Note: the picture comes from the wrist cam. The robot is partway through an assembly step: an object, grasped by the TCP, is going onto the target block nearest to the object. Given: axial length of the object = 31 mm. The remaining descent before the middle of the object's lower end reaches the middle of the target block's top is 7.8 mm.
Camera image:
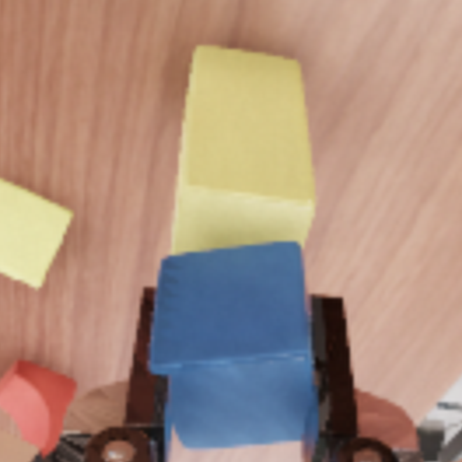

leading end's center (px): (240, 293)
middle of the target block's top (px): (239, 245)
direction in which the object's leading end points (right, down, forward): [0.00, -0.76, 0.65]
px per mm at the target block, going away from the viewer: 3.1
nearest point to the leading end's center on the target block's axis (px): (239, 271)
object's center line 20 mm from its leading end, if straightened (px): (240, 368)
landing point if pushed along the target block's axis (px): (240, 267)
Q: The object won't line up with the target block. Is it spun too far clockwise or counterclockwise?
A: It's spun 19° too far counterclockwise.
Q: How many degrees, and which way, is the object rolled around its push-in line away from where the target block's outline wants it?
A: 19° counterclockwise.
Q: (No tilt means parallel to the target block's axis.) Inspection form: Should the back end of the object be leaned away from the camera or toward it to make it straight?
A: The back end should be leaned 3° away from the camera.
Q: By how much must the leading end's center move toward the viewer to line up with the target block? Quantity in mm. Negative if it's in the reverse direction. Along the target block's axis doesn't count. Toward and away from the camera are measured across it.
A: 7.3
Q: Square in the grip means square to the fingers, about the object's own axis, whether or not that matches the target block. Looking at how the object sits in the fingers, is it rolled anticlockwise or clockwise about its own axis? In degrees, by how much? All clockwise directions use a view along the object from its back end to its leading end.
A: anticlockwise, 13°
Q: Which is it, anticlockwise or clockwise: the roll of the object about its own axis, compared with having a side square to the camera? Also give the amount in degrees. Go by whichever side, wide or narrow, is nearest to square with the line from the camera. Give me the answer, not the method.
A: anticlockwise, 9°
